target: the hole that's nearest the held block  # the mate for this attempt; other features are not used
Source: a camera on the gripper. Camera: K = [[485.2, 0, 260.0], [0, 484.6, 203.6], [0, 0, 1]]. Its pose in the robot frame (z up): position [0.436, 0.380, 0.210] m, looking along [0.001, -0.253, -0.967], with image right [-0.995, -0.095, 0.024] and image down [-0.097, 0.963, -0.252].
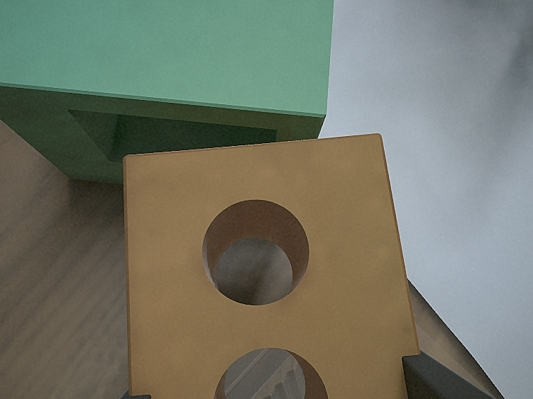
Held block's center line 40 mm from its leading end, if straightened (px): (235, 344)
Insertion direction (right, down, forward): [0.09, -0.96, 0.25]
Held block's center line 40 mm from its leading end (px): (270, 344)
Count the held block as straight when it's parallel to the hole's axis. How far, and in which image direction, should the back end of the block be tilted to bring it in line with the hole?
11° to the left
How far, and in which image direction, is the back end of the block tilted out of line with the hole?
11° to the right
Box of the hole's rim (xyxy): [66, 109, 279, 177]
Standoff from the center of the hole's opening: 12.9 mm
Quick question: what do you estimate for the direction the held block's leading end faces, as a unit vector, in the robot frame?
[0.19, -0.98, -0.01]
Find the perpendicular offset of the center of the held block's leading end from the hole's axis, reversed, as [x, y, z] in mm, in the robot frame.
[21.5, 0.0, -22.2]
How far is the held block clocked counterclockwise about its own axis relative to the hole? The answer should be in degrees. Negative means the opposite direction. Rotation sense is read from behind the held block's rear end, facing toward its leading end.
0
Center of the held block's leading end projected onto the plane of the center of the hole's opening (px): (258, 123)
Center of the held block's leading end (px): (252, 173)
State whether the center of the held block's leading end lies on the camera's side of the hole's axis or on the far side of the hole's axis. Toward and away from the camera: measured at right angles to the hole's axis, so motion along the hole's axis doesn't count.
Camera's side
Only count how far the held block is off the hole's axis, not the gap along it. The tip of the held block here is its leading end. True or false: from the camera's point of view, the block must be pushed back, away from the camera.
True
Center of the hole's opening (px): (183, 147)
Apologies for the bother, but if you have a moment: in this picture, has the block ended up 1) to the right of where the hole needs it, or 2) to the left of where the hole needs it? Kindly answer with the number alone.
1
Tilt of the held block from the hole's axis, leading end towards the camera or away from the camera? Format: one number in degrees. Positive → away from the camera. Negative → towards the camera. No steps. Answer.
+2
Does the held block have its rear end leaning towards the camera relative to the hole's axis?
Yes
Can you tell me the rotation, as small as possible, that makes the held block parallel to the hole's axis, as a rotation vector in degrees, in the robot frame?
[-1, 0, -11]
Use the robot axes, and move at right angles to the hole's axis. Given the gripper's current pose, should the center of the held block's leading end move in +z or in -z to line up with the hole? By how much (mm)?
-z, 22.2 mm
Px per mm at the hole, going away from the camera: 1.2
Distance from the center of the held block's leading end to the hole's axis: 30.9 mm
